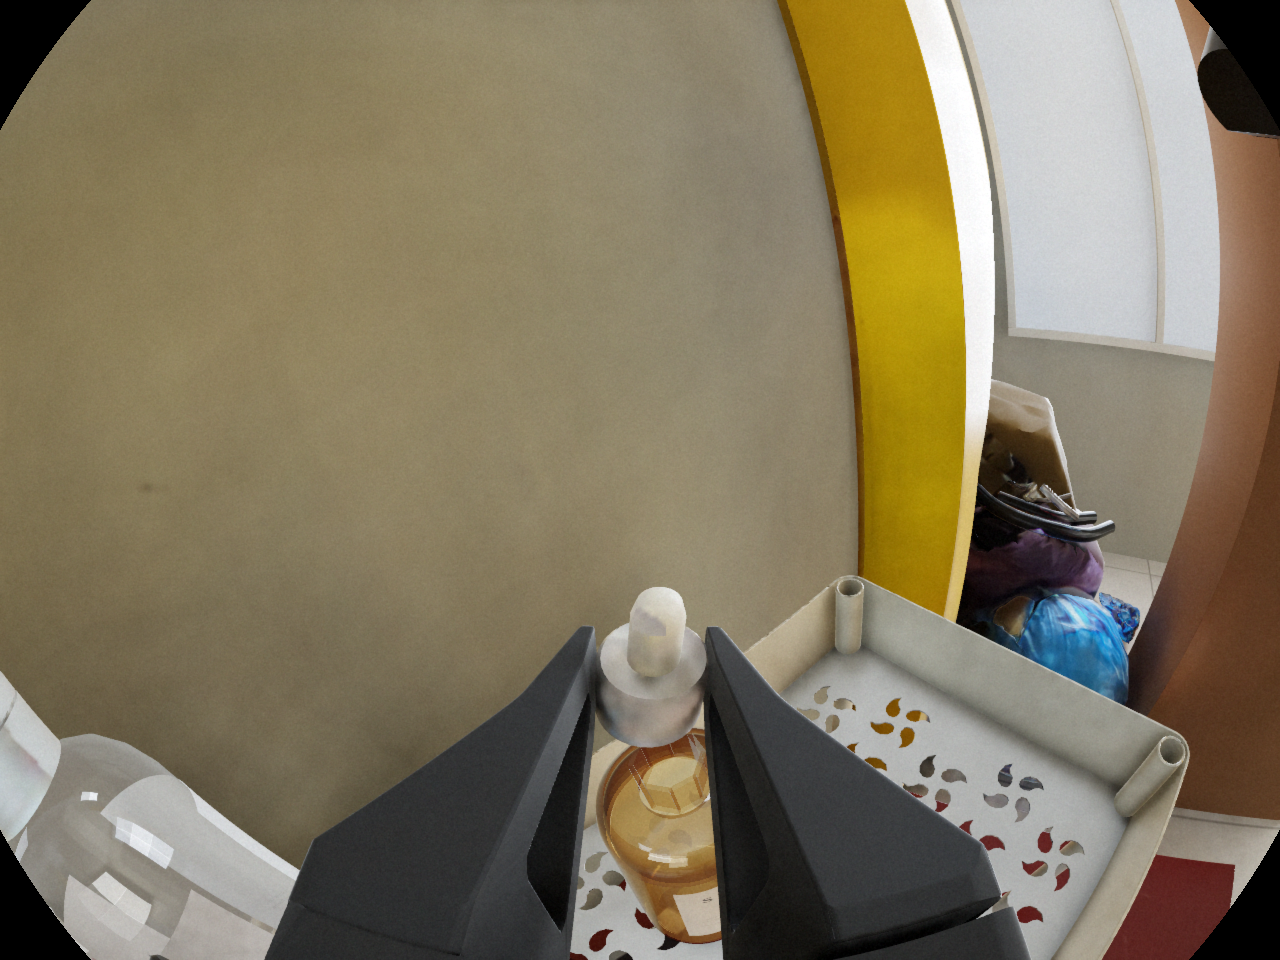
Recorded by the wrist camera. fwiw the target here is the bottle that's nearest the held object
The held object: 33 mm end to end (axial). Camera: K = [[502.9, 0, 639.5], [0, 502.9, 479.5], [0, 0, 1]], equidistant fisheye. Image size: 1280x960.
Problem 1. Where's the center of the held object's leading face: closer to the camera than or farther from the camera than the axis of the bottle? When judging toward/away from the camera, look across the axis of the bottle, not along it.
Farther
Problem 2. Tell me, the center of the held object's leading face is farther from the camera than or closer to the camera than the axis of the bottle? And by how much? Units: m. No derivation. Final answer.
Farther, 0.0040 m
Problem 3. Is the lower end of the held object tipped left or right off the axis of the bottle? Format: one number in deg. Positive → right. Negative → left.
-10.4
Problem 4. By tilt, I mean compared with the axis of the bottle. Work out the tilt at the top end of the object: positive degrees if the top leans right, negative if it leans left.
+10.4°
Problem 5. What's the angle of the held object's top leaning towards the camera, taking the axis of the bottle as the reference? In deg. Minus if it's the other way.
+8.4
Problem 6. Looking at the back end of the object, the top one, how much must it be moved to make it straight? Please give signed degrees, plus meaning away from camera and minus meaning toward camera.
+8.4°
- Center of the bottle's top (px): (666, 758)
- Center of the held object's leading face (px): (648, 701)
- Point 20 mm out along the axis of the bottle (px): (649, 713)
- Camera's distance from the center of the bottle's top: 13.2 cm
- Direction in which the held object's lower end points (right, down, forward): [0.01, 0.86, 0.52]
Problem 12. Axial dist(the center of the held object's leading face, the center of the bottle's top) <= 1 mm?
No
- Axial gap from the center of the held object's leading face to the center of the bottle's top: 0.0193 m
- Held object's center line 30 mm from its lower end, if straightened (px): (614, 606)
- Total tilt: 13.3°
